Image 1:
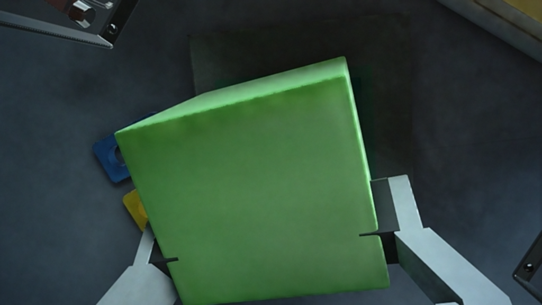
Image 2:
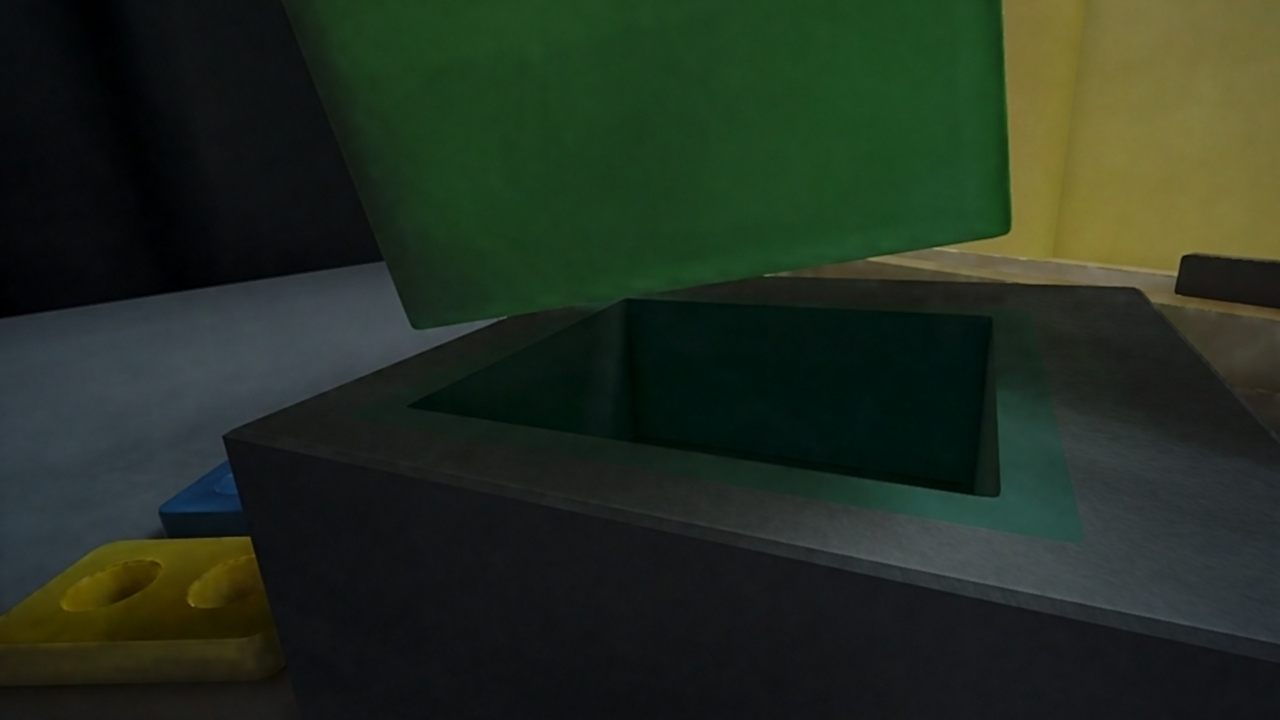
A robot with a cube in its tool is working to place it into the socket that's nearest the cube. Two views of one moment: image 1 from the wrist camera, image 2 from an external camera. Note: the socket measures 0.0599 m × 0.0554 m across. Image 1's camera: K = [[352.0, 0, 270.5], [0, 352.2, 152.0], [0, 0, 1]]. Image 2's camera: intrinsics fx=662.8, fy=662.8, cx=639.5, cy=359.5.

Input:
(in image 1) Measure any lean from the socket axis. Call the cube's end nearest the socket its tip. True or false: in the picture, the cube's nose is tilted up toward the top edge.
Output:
True
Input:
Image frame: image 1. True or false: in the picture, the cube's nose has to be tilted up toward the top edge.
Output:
False
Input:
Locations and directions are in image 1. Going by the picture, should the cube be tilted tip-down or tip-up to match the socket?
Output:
tip-down
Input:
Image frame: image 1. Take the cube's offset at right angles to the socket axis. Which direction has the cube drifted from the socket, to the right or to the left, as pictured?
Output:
It has drifted to the left.
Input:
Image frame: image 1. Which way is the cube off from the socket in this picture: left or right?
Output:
left
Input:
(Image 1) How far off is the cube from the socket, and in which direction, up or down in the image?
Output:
4 mm up
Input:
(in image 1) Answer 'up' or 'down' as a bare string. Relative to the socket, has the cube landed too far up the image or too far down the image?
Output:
up
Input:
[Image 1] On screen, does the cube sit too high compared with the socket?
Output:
Yes
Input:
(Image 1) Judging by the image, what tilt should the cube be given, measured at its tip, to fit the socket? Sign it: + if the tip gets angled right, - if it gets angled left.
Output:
-7°
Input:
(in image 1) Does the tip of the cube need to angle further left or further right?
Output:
Further left
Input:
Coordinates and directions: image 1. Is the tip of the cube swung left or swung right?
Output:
It's swung right.
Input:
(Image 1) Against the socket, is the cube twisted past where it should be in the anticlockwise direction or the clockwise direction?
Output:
anticlockwise
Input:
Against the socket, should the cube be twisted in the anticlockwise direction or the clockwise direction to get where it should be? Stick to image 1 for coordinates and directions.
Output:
clockwise
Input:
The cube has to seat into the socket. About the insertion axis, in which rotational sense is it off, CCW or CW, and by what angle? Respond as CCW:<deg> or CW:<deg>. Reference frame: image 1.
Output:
CCW:9
